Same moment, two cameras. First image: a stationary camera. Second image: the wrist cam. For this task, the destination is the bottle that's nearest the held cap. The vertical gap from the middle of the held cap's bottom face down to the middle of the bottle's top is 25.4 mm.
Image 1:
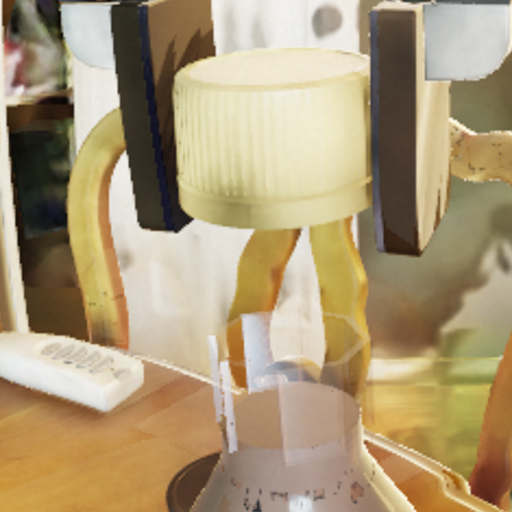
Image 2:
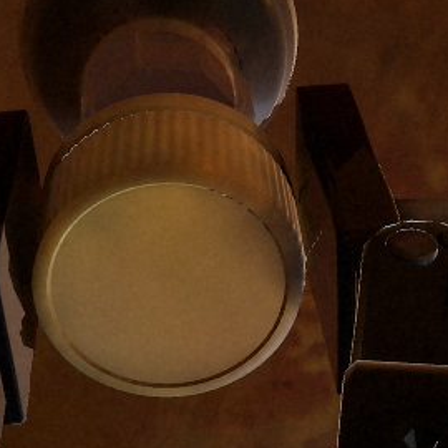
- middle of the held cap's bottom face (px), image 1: (282, 190)
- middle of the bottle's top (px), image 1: (288, 337)
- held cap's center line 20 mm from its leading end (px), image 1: (275, 66)
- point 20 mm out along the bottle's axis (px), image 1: (284, 222)
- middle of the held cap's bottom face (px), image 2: (167, 210)
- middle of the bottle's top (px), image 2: (165, 143)
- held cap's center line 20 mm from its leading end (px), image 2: (170, 294)
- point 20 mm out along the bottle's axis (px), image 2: (167, 194)
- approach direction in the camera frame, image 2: [-0.01, -0.37, 0.93]
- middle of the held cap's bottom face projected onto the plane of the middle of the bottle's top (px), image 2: (165, 143)
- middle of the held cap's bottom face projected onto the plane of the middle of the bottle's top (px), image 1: (288, 337)
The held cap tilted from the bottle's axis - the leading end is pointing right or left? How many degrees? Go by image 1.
right, 2°
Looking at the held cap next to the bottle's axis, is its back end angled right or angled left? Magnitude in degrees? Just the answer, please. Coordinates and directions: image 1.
left, 2°
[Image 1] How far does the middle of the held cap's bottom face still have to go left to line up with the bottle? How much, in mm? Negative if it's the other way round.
0
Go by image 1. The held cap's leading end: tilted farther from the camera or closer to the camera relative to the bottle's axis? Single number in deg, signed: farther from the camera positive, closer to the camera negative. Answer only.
5
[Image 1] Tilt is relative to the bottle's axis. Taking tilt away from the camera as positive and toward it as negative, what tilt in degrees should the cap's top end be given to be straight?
+5°
